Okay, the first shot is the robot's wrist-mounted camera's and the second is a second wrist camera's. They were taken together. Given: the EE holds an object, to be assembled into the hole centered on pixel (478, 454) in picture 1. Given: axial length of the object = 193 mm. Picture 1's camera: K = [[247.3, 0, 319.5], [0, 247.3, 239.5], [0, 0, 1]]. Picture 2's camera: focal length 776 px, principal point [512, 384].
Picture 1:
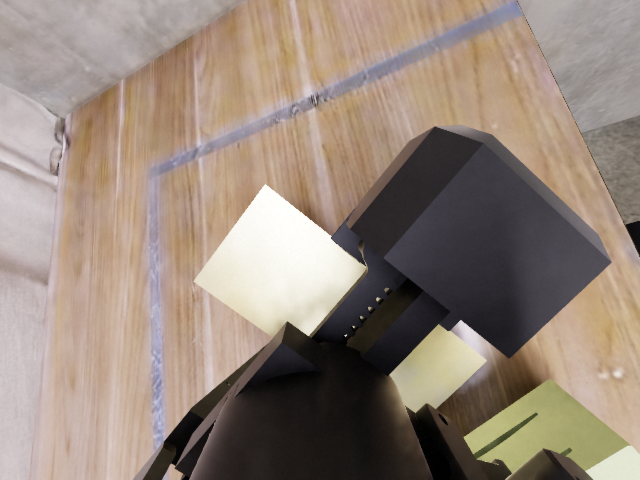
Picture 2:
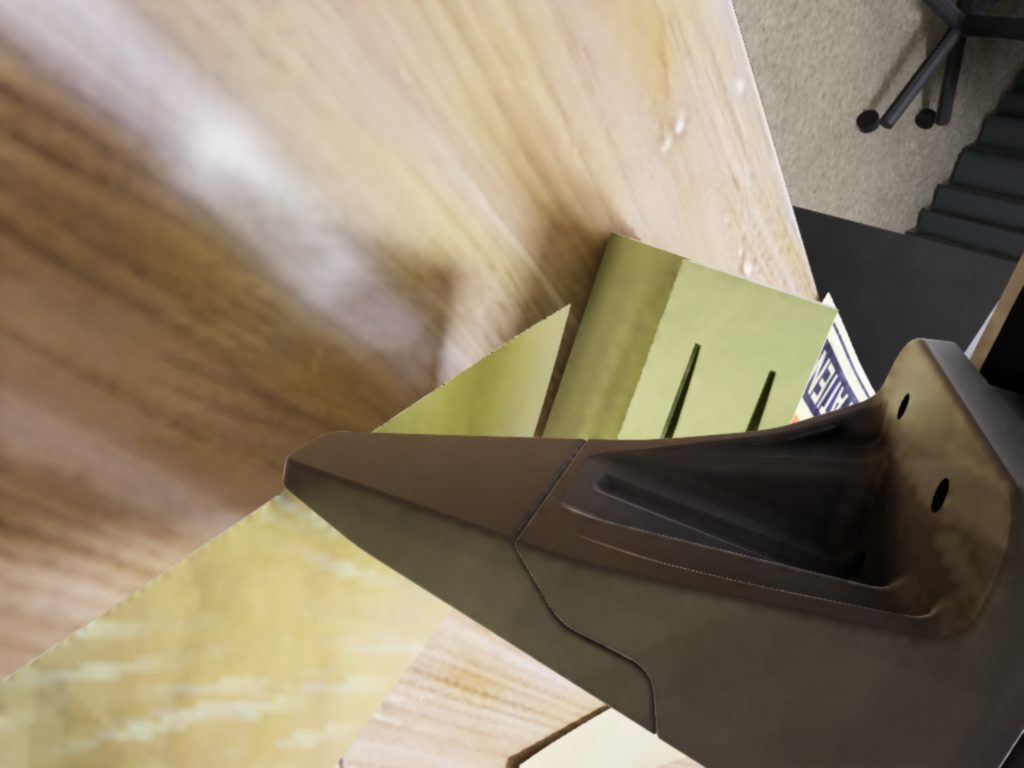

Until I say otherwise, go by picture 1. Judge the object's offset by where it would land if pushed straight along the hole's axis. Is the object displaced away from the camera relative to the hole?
Yes
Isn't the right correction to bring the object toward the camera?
Yes
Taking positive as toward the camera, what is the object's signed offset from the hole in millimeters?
-33.5 mm
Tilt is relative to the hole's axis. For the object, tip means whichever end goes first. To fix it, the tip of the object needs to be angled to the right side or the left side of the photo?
It needs to be angled to the left side.
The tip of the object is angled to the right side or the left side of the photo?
It is angled to the right side.
